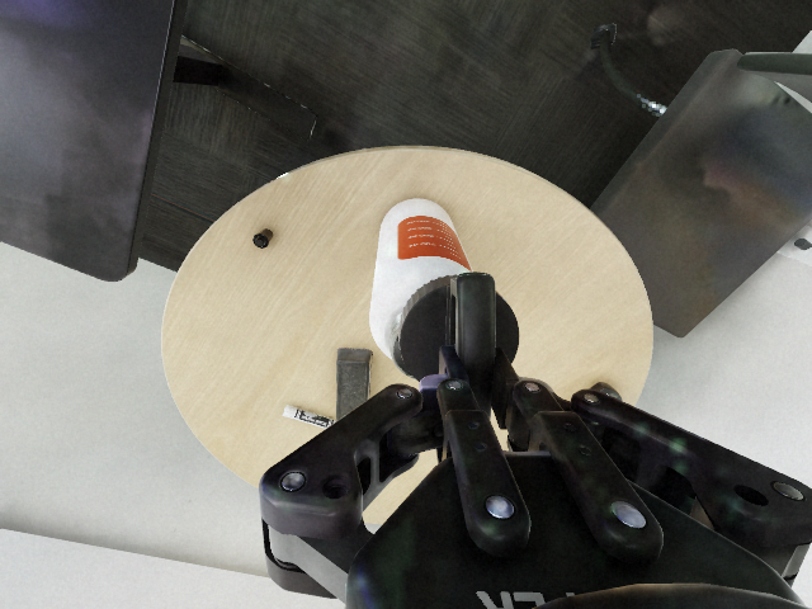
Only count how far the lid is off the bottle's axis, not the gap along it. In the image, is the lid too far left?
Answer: No
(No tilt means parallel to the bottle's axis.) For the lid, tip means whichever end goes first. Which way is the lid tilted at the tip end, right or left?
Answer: Left
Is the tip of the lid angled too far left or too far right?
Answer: Too far left
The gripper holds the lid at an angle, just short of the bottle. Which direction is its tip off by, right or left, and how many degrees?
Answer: Left, 3 degrees
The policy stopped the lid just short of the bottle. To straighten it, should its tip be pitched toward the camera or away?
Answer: Its tip should be pitched toward the camera.
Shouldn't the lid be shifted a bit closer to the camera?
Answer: No
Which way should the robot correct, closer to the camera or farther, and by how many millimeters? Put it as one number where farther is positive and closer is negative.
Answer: +21.9 mm
